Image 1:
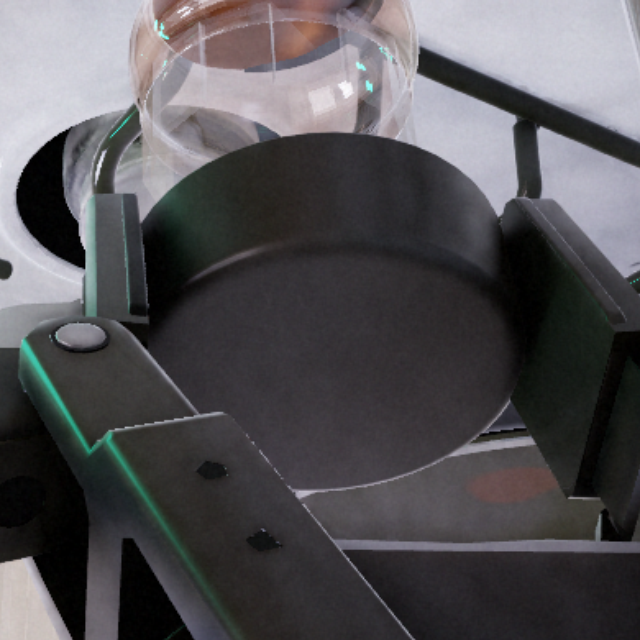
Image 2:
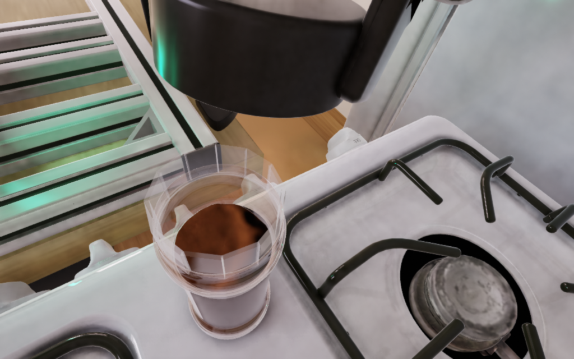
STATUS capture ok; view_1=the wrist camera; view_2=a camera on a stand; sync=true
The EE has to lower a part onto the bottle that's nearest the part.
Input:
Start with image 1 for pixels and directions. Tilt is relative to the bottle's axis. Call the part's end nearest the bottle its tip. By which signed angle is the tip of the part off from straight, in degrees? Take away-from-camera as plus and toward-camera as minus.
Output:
+11°
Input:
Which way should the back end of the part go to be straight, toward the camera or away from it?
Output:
Away from the camera, by 11°.
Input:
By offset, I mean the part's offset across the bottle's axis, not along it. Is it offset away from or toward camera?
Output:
Toward
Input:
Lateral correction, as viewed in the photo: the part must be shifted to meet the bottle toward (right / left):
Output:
Left
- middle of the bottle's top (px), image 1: (278, 169)
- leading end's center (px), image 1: (310, 275)
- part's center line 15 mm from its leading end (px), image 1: (320, 359)
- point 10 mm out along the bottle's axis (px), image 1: (281, 220)
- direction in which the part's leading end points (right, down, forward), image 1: [0.05, -0.75, 0.66]
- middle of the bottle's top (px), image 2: (218, 193)
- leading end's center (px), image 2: (255, 68)
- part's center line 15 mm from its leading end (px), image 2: (263, 5)
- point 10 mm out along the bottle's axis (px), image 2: (216, 174)
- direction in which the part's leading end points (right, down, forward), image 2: [-0.20, 0.73, 0.66]
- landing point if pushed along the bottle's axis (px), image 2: (252, 153)
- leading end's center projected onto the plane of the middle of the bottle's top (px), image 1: (295, 83)
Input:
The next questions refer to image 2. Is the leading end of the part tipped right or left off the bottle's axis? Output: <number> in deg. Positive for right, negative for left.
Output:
-6
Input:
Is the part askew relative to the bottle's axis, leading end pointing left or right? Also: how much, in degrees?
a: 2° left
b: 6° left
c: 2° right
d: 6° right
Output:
b
